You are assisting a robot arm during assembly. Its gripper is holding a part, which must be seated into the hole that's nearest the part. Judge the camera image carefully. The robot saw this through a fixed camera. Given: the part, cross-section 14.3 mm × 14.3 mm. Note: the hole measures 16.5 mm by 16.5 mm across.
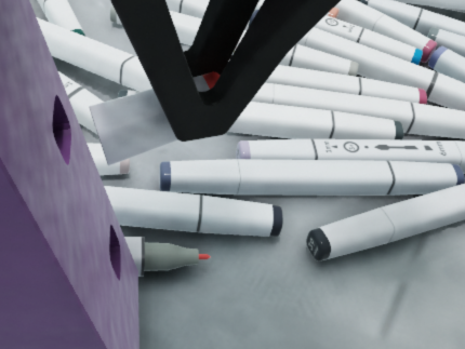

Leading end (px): (98, 136)
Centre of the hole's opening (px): (62, 130)
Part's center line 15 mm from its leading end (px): (149, 119)
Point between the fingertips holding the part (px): (192, 118)
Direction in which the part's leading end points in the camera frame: [-0.94, 0.31, -0.14]
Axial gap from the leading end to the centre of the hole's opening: 10.4 mm
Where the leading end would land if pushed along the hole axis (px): (61, 142)
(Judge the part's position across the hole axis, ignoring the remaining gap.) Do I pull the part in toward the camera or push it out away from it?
Push it out away from the camera, 3.0 mm.
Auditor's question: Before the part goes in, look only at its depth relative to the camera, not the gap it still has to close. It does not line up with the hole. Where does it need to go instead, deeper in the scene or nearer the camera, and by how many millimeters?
Deeper in the scene, 3.0 mm
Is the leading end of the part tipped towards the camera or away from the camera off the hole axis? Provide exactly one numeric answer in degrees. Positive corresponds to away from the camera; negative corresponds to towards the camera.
-12
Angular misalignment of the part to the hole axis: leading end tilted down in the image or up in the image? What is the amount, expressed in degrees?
Down, 9°
